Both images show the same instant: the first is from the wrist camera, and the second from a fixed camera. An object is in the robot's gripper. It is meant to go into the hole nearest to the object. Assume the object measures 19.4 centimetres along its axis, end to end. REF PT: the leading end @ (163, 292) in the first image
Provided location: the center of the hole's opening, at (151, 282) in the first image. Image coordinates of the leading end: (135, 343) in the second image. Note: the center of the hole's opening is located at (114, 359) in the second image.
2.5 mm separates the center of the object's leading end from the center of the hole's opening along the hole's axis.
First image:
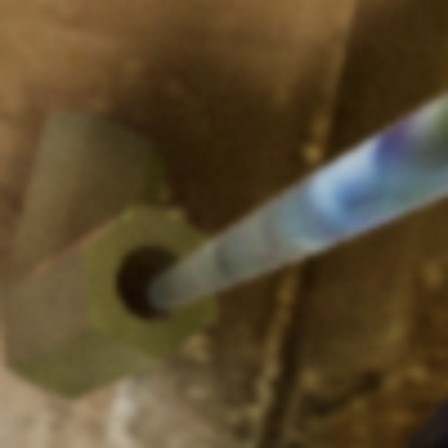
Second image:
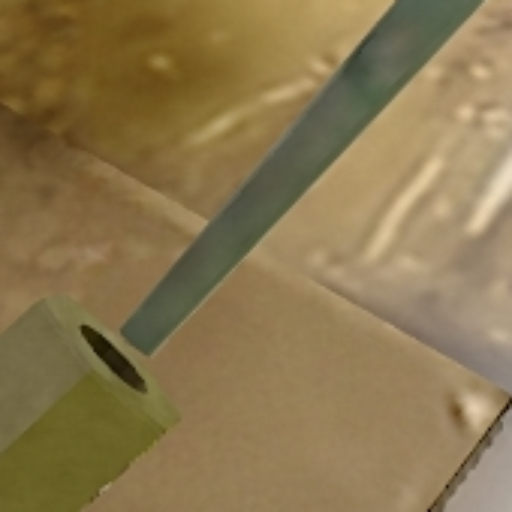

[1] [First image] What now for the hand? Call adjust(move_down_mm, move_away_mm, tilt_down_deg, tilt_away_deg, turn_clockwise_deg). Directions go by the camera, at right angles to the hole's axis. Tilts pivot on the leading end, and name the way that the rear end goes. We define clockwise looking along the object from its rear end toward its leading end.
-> adjust(-1.6, 0.2, 0, 6, 0)
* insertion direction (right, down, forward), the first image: [-0.45, 0.37, 0.81]
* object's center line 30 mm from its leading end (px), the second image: (372, 73)
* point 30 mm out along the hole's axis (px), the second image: (374, 117)
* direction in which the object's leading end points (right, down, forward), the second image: [-0.66, 0.75, 0.05]
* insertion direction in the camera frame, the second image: [-0.73, 0.68, 0.01]
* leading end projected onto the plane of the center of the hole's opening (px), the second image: (113, 363)
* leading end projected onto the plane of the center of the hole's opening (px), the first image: (155, 296)
